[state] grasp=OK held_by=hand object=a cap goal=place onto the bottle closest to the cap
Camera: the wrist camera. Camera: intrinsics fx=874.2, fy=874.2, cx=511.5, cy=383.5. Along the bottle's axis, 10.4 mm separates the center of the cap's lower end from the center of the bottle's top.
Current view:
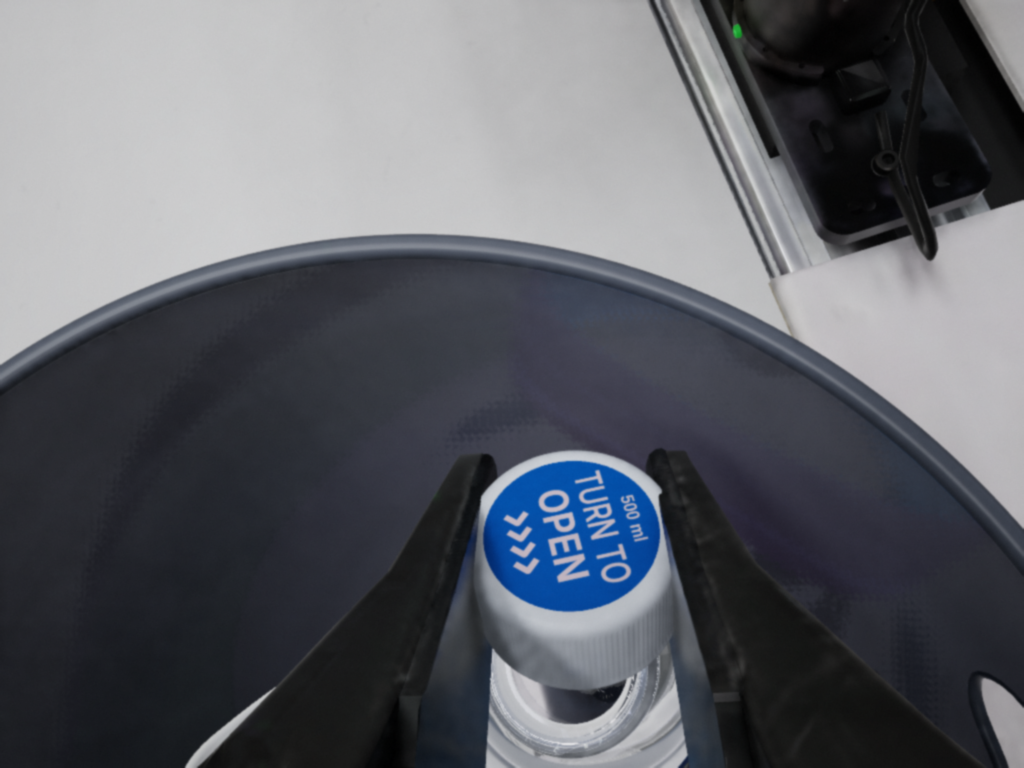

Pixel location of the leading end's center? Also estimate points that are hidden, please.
[577, 591]

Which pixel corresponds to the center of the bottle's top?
[562, 666]

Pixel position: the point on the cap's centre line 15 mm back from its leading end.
[571, 537]

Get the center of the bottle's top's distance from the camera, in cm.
14.7 cm

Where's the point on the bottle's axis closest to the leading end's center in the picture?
[559, 668]

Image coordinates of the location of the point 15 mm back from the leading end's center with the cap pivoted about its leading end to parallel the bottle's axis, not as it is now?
[573, 586]

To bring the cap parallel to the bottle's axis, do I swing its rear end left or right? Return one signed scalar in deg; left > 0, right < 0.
-1

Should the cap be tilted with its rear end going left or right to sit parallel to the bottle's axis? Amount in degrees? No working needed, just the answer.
right, 1°

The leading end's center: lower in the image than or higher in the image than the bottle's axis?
higher

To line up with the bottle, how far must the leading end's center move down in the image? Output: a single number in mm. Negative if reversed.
11.3

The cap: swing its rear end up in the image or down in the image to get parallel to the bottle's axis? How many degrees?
down, 27°

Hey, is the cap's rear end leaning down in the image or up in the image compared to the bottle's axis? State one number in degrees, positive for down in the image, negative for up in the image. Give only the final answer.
-27

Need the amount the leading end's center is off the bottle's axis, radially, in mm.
11.7 mm

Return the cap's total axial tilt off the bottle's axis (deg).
27°
